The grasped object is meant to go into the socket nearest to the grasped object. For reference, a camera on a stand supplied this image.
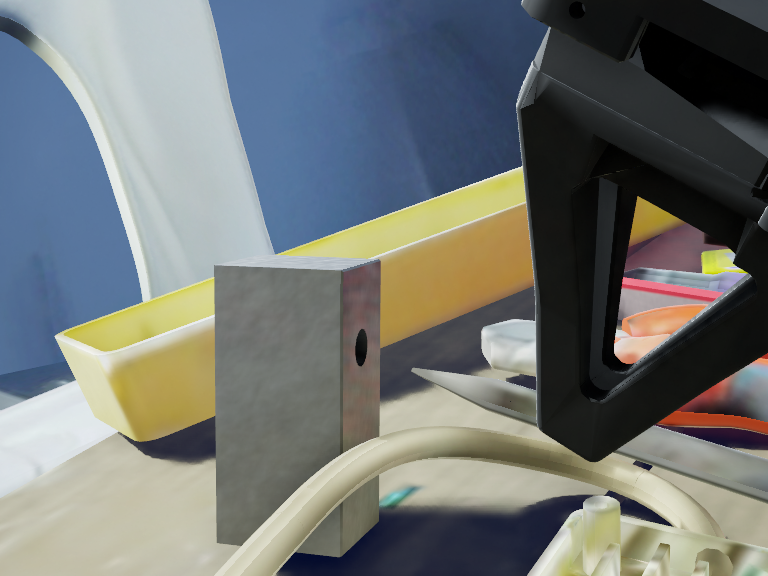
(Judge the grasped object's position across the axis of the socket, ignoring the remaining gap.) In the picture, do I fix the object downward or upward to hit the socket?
Fix it upward in the picture.
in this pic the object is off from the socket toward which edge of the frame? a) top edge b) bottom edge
b
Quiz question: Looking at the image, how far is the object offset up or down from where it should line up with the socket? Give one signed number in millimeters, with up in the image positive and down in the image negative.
-4.2 mm
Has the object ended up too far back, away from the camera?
No
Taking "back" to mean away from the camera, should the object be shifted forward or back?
back
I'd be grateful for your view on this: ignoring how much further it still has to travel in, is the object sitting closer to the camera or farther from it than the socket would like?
closer
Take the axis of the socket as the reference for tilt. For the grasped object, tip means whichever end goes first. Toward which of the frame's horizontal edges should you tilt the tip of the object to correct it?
Toward the bottom edge
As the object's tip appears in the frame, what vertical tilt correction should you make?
Tip tilted down
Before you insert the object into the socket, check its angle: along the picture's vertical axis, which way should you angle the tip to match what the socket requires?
Down
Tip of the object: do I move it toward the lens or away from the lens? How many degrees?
Toward the lens, 7°
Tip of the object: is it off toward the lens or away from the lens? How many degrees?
Away from the lens, 7°
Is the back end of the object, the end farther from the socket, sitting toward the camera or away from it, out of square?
Toward the camera
